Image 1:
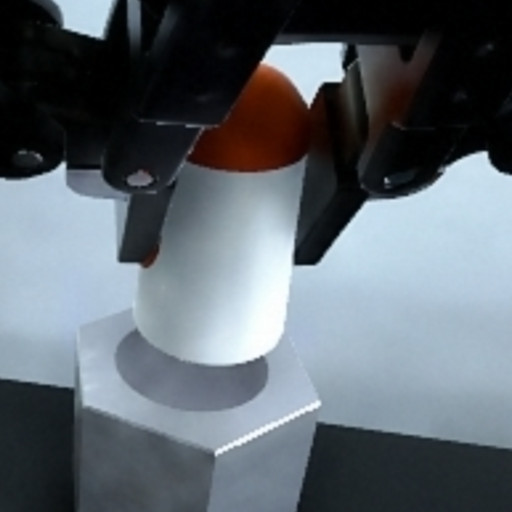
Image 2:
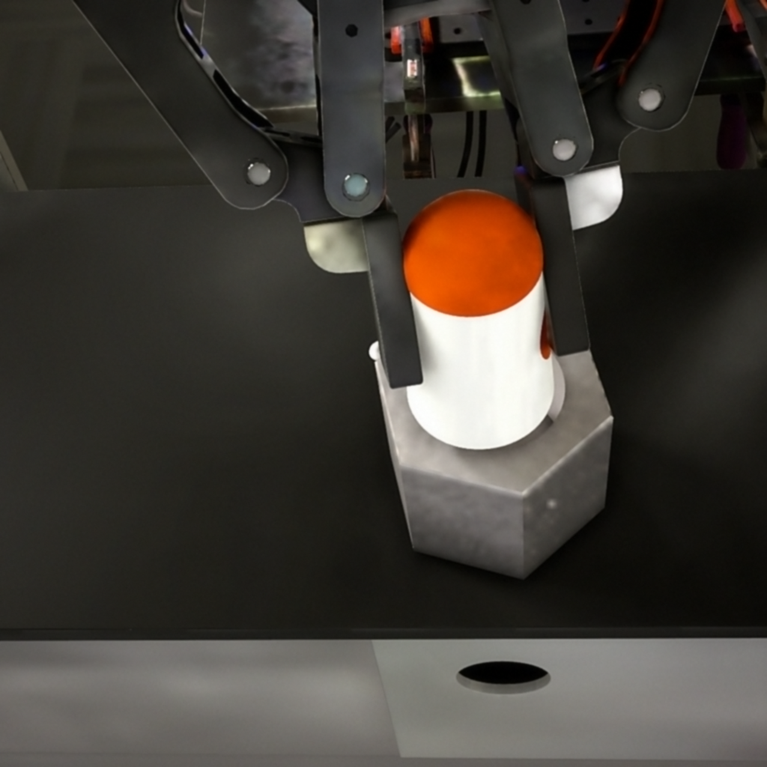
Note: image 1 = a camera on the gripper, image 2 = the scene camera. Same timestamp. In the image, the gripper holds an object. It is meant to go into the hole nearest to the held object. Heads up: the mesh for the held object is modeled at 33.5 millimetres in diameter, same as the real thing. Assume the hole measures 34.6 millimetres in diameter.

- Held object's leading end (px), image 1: (206, 318)
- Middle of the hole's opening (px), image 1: (191, 361)
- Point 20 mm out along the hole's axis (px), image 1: (200, 286)
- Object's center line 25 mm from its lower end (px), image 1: (220, 223)
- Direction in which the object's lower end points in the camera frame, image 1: [-0.01, 0.81, 0.59]
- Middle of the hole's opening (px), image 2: (491, 387)
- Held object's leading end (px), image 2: (480, 390)
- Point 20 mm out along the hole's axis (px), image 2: (489, 340)
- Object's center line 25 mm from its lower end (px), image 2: (475, 322)
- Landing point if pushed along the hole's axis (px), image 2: (481, 409)
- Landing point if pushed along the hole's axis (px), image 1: (202, 347)
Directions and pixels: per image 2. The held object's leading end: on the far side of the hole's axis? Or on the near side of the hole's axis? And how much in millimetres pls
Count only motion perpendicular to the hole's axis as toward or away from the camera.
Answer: 6 mm to the near side
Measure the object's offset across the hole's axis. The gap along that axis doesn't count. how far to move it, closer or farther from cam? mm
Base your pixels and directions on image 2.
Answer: farther, 6 mm
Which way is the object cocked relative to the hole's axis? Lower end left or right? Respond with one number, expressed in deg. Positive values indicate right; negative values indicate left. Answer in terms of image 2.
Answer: 0
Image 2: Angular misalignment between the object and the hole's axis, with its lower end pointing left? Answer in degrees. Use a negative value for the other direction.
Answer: 0
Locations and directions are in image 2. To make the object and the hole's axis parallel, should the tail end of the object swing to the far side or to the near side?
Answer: Near side
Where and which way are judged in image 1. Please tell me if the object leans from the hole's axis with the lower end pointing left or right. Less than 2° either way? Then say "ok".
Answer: ok
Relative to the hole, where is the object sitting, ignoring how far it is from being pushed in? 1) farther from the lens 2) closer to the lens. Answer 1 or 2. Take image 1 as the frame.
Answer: 1
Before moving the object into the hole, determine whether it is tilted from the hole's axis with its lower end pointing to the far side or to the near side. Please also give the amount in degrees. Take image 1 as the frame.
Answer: 4° to the far side
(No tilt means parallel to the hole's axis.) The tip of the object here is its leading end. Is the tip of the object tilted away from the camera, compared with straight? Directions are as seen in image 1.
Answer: Yes
